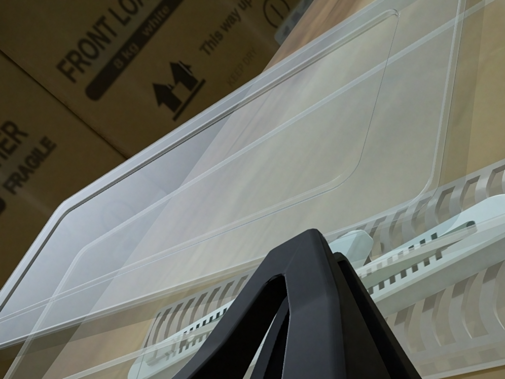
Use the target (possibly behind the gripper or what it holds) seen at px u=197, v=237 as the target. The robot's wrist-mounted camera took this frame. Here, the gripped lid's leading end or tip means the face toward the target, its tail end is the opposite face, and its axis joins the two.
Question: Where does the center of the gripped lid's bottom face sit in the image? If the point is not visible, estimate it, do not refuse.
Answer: (162, 215)
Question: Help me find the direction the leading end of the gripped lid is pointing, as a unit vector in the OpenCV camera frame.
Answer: [0.68, 0.62, 0.39]
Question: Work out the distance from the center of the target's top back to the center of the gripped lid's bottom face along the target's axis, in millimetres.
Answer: 16 mm
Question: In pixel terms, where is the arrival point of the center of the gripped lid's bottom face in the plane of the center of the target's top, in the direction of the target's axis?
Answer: (188, 238)
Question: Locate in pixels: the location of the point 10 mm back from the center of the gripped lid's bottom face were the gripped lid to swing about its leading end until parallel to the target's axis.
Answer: (144, 201)
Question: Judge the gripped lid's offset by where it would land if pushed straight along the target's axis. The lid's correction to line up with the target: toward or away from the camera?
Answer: Toward
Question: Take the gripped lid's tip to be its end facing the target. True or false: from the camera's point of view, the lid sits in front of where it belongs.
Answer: False
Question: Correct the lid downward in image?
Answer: No
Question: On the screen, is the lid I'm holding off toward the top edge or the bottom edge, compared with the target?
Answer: bottom
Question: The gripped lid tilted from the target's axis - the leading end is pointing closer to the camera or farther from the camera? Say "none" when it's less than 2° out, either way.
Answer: none
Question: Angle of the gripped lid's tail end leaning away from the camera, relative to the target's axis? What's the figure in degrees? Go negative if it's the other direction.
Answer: -0.6
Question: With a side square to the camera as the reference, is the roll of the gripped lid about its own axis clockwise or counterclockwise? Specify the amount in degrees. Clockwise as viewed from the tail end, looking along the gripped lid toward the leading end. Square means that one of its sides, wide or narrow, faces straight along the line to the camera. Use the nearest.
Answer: Counterclockwise, 34.4°
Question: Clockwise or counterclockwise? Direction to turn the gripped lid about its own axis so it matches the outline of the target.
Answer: Counterclockwise
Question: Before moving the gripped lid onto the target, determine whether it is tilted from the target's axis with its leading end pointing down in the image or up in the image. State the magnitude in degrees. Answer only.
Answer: Up, 0.6°
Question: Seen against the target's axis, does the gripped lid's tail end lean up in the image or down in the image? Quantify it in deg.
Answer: Down, 0.6°
